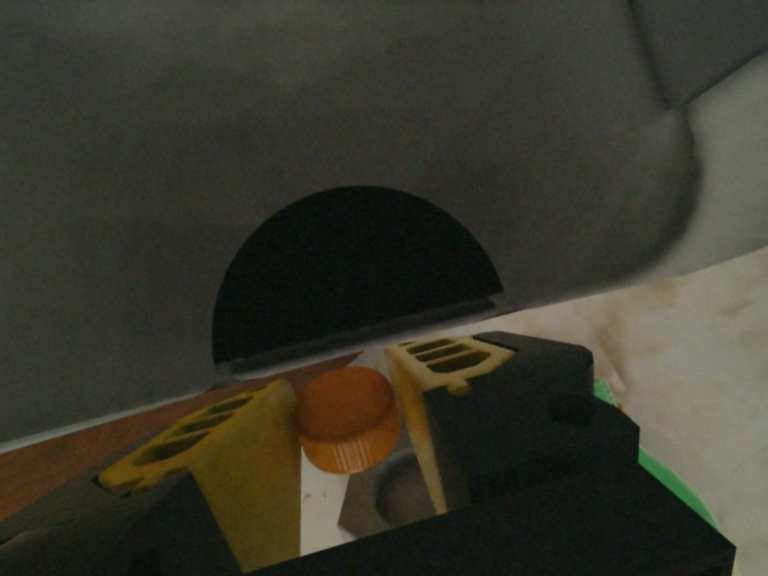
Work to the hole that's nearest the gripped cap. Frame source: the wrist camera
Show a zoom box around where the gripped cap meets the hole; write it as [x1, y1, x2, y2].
[230, 286, 520, 576]
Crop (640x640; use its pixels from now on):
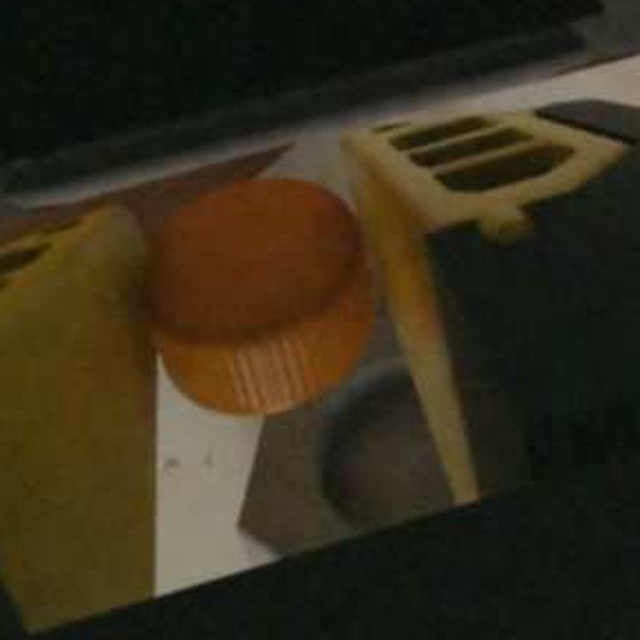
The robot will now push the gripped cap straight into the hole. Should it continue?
Not yet. Swing the gripped cap's rear end 2.9° away from the viewer, pivoting on its leading end. Shift the gripped cap 15.0 mm to the right and 1.0 mm away from the viewer. Then guide it straight in.
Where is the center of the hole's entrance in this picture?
(410, 436)
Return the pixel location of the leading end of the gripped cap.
(269, 315)
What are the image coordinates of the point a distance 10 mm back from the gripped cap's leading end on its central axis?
(253, 262)
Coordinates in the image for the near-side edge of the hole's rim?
(443, 534)
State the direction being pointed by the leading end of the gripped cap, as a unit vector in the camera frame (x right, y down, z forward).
[0.18, 0.87, 0.46]
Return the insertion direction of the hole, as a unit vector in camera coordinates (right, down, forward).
[0.19, 0.89, 0.41]
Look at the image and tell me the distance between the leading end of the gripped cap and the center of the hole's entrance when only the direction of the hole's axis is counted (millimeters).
33.4
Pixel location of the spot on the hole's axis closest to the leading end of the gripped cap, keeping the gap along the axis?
(372, 277)
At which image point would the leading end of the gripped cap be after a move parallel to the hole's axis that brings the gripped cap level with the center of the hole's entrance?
(319, 474)
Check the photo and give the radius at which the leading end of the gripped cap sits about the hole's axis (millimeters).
15.0
